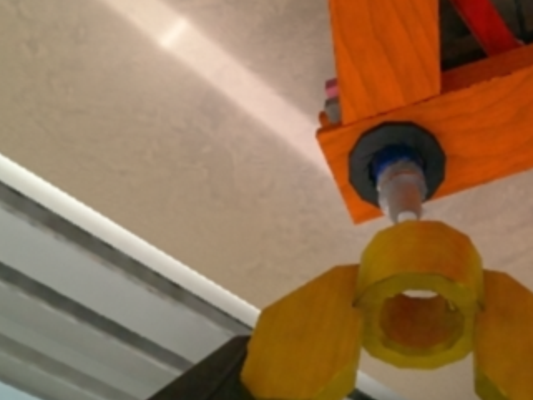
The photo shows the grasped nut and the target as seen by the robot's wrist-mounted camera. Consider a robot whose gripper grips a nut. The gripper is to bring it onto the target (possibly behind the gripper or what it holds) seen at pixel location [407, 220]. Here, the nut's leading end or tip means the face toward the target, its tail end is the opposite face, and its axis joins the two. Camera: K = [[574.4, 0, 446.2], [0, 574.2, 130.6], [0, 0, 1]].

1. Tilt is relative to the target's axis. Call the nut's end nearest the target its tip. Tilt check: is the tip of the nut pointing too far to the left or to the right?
right
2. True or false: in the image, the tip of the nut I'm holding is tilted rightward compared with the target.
True
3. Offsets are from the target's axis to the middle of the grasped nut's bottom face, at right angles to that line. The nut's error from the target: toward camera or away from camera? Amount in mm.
Toward camera, 6.2 mm.
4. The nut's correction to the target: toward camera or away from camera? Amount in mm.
Away from camera, 6.2 mm.
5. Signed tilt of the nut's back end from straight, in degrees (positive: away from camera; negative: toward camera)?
+2°
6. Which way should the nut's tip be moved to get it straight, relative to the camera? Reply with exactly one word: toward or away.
away
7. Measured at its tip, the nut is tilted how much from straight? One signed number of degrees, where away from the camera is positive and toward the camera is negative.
-2°
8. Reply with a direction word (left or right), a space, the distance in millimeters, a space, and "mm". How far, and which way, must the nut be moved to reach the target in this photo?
left 1.2 mm
